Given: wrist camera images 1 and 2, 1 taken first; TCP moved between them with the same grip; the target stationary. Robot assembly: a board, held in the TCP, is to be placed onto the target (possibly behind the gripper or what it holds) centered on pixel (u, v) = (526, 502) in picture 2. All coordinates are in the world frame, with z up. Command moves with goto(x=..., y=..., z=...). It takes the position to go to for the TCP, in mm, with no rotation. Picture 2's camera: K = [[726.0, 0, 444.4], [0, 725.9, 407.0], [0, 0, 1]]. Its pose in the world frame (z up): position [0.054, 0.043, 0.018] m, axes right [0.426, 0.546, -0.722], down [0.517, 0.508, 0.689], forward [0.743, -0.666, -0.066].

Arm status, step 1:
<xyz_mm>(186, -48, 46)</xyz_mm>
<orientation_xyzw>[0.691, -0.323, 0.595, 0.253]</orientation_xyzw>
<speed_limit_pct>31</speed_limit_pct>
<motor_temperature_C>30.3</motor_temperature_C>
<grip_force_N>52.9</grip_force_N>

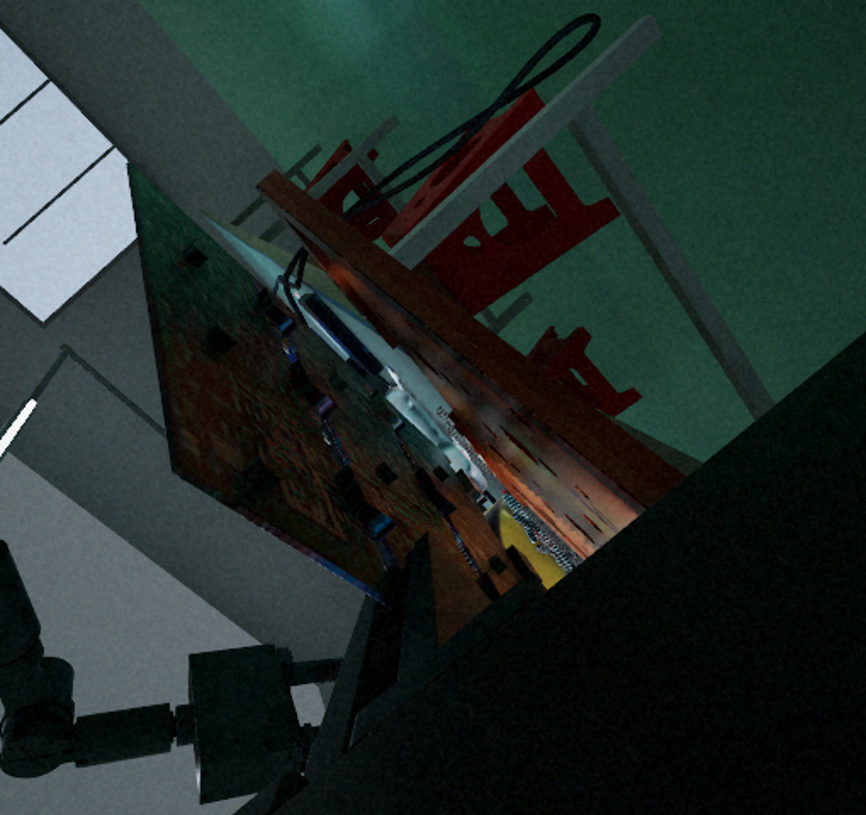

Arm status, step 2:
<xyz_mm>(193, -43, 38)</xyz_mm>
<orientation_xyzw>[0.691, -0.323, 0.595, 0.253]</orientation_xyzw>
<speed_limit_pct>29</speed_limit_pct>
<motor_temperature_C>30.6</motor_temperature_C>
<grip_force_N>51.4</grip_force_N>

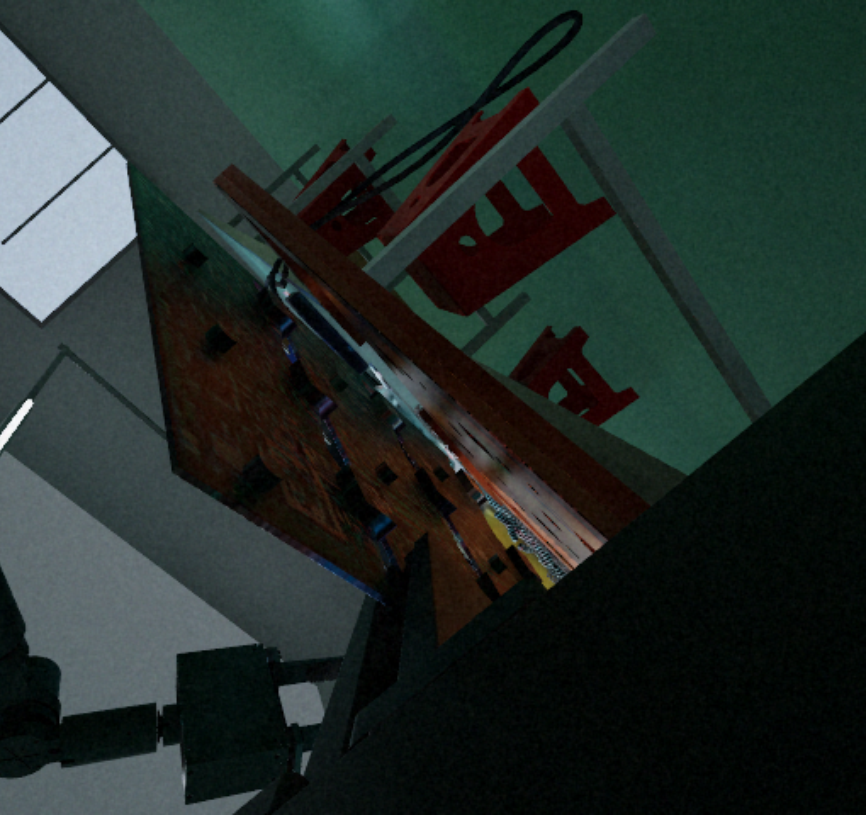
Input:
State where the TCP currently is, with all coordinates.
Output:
(193, -43, 38)
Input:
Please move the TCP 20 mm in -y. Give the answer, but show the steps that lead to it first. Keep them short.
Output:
Now at (193, -43, 38)
Move by (0, -20, 0)
x: 193 + 0 = 193
y: -43 - 20 = -63
z: 38 + 0 = 38
Answer: goto(x=193, y=-63, z=38)
